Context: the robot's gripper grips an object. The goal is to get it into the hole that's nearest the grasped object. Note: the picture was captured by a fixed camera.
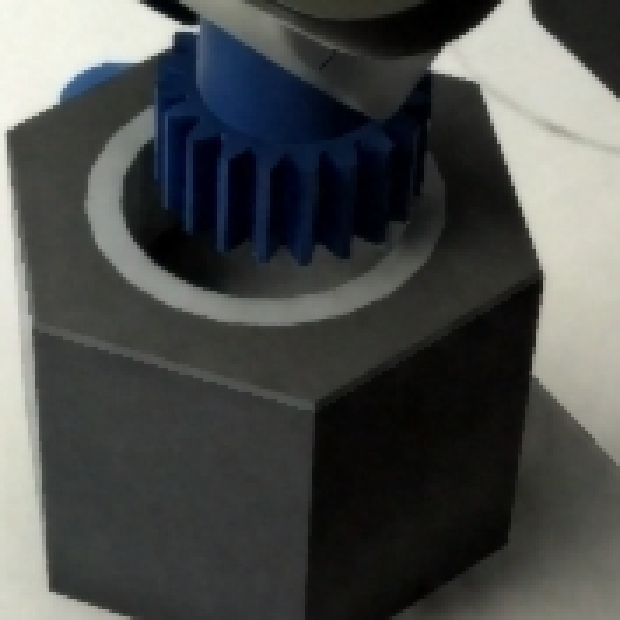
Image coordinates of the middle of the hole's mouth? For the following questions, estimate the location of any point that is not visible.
[264, 196]
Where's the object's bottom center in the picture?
[288, 171]
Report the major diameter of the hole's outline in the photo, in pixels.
290 px
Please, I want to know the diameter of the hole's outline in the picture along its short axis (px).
197 px
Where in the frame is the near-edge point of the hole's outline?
[261, 299]
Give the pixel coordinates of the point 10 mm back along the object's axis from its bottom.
[293, 81]
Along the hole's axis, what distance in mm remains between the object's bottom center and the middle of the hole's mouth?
2 mm
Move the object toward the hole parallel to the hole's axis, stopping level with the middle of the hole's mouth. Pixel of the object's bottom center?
[288, 186]
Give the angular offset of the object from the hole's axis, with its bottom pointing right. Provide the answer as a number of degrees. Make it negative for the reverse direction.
-1
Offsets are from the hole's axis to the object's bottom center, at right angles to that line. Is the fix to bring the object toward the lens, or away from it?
Toward the lens, 1 mm.
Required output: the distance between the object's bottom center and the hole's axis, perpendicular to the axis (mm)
2 mm
